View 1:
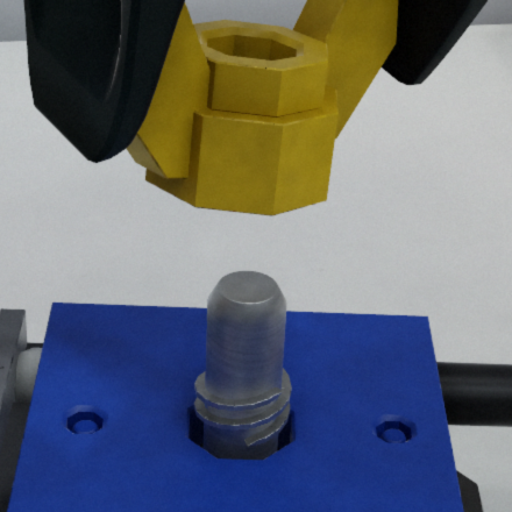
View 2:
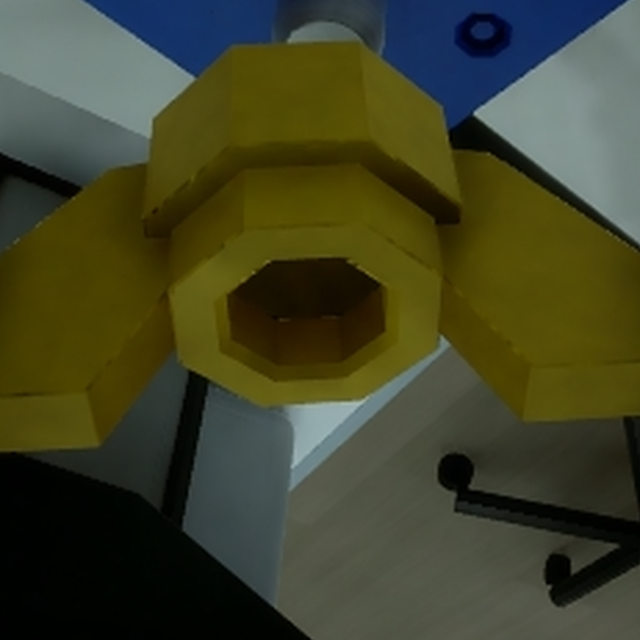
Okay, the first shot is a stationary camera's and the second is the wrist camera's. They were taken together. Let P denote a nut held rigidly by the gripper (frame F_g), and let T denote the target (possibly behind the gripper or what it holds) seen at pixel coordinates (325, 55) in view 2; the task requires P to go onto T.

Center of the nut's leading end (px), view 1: (237, 179)
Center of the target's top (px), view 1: (247, 286)
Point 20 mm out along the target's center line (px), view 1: (251, 199)
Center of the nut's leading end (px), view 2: (300, 154)
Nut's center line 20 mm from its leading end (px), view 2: (306, 273)
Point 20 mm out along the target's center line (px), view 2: (312, 154)
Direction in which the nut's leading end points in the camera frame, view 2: [-0.07, -0.66, 0.75]
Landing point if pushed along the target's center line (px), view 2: (316, 37)
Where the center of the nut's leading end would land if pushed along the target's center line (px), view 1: (233, 281)

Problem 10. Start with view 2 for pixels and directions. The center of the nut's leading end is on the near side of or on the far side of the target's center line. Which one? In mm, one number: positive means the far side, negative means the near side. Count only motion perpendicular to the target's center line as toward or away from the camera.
-2.9

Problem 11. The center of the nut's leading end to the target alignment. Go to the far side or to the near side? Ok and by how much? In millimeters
Far side, 2.9 mm

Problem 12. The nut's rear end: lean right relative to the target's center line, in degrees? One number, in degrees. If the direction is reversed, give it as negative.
7

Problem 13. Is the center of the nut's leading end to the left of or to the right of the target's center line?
Left

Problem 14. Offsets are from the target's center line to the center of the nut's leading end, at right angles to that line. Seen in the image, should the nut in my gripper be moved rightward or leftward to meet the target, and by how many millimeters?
Rightward, 1.5 mm

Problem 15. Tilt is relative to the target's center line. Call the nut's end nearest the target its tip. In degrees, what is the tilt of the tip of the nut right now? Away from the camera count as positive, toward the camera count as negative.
+4°

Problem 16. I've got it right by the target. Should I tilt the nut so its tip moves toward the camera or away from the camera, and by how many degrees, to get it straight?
Tip toward the camera, 4°
